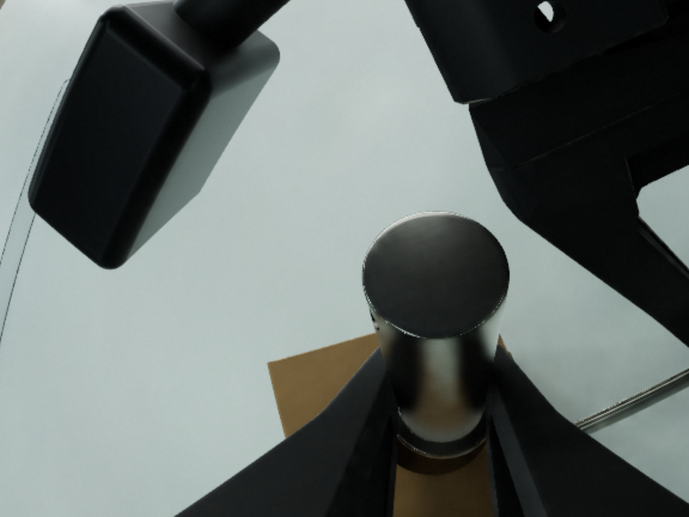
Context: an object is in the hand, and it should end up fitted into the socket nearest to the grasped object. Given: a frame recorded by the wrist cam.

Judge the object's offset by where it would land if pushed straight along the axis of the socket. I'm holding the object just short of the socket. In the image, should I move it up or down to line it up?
down
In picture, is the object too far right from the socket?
Yes
